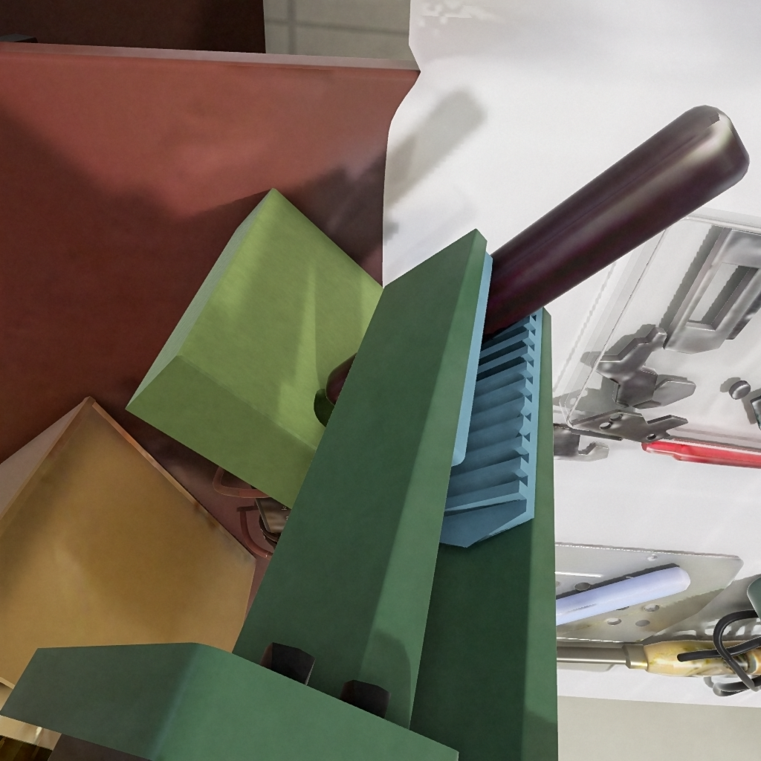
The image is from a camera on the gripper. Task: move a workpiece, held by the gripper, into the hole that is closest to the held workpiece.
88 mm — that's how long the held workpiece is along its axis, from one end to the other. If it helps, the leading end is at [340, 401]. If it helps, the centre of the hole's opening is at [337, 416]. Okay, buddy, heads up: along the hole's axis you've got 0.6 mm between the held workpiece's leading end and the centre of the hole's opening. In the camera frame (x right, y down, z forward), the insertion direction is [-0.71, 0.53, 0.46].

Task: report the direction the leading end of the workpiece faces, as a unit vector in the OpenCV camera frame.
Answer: [-0.73, 0.49, 0.48]
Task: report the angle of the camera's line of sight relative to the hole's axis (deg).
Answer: 56°
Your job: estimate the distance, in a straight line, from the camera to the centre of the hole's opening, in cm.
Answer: 12.1 cm
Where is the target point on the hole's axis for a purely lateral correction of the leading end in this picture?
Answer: [339, 414]
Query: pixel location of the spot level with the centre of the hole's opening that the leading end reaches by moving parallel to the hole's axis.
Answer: [338, 402]
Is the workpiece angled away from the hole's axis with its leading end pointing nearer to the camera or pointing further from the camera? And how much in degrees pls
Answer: further, 1°
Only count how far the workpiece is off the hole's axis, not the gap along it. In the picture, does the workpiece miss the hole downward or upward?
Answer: It misses upward in the picture.
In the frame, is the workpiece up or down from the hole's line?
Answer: It's up from the line in the frame.
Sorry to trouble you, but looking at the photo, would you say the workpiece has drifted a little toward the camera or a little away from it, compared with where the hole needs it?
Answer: away
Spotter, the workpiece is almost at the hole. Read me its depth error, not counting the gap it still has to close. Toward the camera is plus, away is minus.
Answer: -3.6 mm
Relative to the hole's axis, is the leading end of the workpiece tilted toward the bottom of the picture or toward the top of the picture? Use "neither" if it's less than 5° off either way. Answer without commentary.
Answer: neither
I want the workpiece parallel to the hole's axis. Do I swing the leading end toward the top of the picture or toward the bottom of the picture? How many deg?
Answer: down, 2°
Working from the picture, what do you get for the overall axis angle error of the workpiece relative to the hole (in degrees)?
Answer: 3°
